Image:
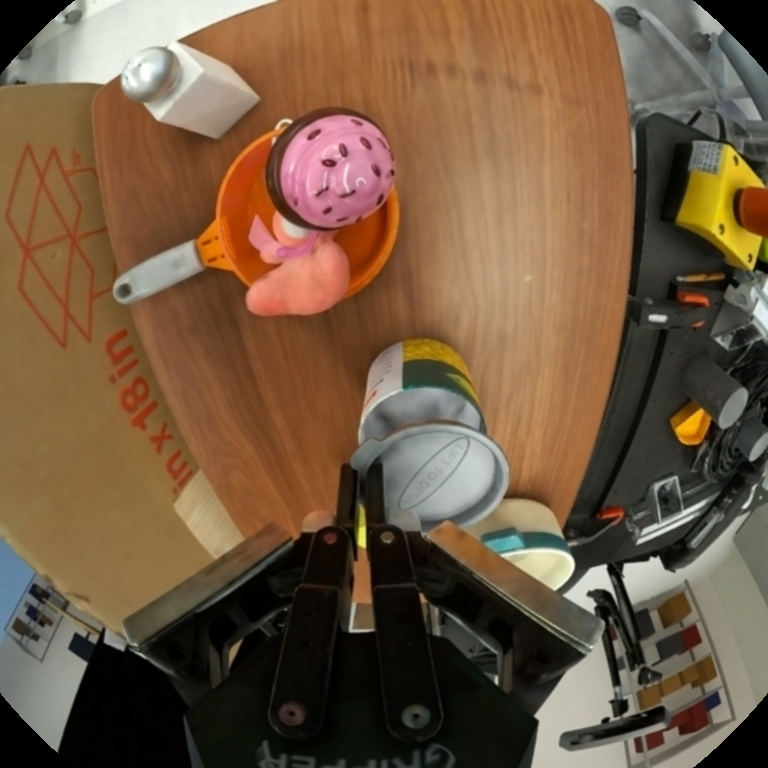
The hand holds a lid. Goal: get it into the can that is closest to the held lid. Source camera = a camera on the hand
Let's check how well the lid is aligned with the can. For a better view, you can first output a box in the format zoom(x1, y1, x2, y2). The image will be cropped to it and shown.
zoom(300, 330, 570, 600)
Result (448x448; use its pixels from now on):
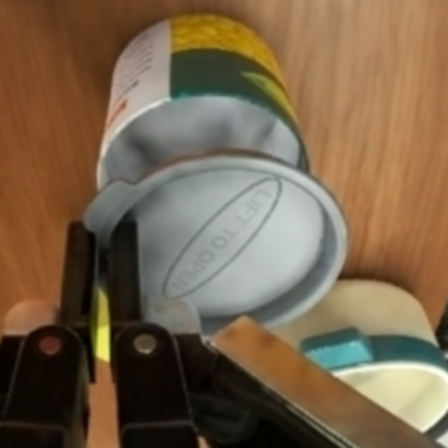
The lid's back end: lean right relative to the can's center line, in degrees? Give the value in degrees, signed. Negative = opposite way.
1.1
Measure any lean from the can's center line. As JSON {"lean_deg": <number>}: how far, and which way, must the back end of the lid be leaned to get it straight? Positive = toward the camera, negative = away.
{"lean_deg": -5.7}
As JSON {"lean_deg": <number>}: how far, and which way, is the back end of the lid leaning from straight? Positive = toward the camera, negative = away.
{"lean_deg": 5.7}
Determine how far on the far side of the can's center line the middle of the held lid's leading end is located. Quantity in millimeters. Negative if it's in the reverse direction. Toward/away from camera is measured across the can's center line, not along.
-0.1
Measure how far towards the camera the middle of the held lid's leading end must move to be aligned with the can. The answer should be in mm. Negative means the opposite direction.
-0.1
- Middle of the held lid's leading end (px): (218, 241)
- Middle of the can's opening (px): (204, 183)
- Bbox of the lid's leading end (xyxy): [105, 145, 329, 315]
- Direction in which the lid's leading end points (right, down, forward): [0.04, -0.42, 0.91]
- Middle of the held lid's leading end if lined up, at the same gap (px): (208, 242)
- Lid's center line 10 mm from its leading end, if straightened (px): (221, 269)
